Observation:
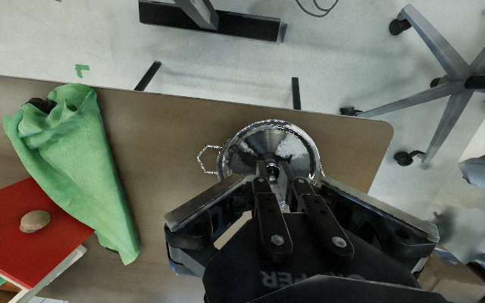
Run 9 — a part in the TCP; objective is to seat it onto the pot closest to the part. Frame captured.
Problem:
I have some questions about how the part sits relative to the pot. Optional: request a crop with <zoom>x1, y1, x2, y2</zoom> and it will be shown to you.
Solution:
<zoom>200, 50, 390, 240</zoom>
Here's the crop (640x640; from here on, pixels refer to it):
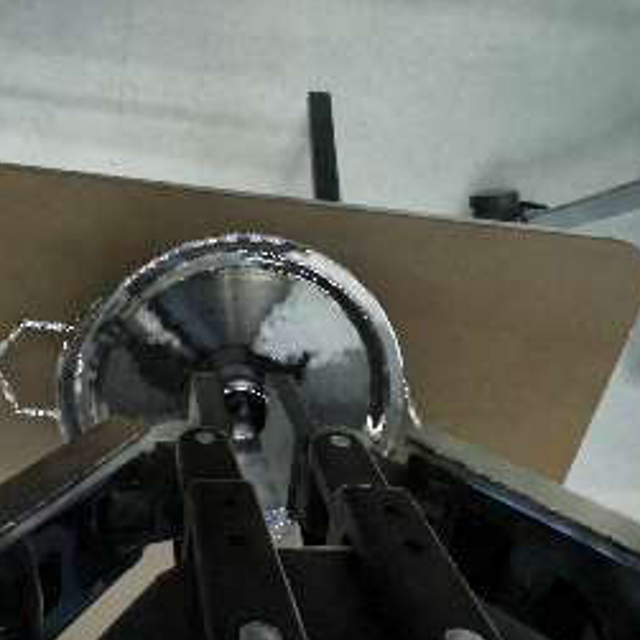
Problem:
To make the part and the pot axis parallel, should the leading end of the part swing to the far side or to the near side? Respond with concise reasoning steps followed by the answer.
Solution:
If it were straight, the part would be seen about 27° from end-on
It's seen about 20° from end-on
Its tail end leans 27 - 20 = 7° to the near side, so its leading end points to the far side
Answer: near side
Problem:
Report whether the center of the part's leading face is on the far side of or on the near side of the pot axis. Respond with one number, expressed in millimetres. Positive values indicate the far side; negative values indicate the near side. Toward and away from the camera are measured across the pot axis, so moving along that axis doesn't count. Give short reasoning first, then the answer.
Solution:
Leading end at (236, 397), pot at (204, 404)
Gap along the axis ≈ 10.0 mm
Pushed straight on, it lands at (234, 383)
Its miss has a component of 18.5 px to the near side
Scale that way ≈ 2.76 px/mm
Offset = 18.5 / 2.76 = 6.7 mm
Answer: -6.7
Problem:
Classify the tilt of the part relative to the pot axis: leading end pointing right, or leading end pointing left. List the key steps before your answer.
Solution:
Leading end at (236, 397)
10 mm back along its center line: (239, 408)
If it were straight, that would be at (239, 412)
The difference has a component of 1.1 px right
At about 3.48 px/mm, that's 1.1 / 3.48 = 0.3 mm
Its tail end leans asin(0.3 / 10) = 2° that way, so its leading end points left
Answer: left
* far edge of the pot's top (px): (220, 529)
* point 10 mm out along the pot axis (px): (205, 419)
